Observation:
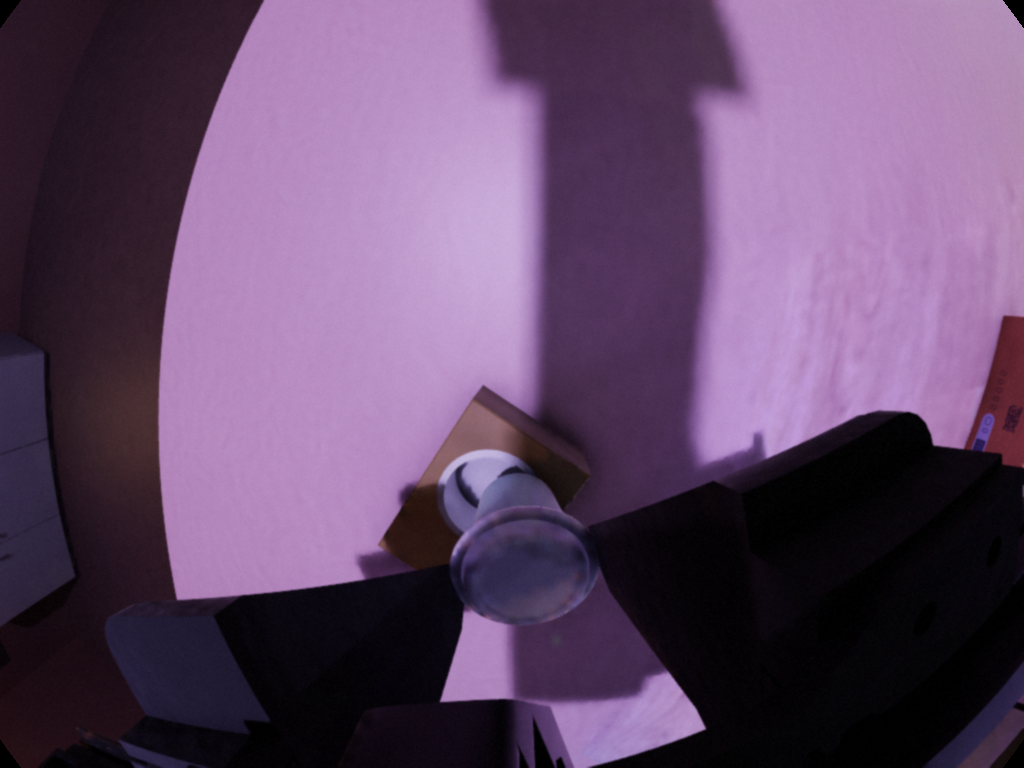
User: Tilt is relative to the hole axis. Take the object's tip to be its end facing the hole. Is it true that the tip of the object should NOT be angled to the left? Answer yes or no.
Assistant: yes
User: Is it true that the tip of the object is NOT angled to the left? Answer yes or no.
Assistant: no
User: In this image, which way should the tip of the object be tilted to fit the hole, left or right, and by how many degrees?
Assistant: Right, 6.7 degrees
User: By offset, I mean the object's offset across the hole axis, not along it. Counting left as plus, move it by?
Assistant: 9.1 mm
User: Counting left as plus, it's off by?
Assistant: -9.1 mm
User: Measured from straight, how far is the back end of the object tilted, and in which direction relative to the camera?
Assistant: 2.4°, away from the camera
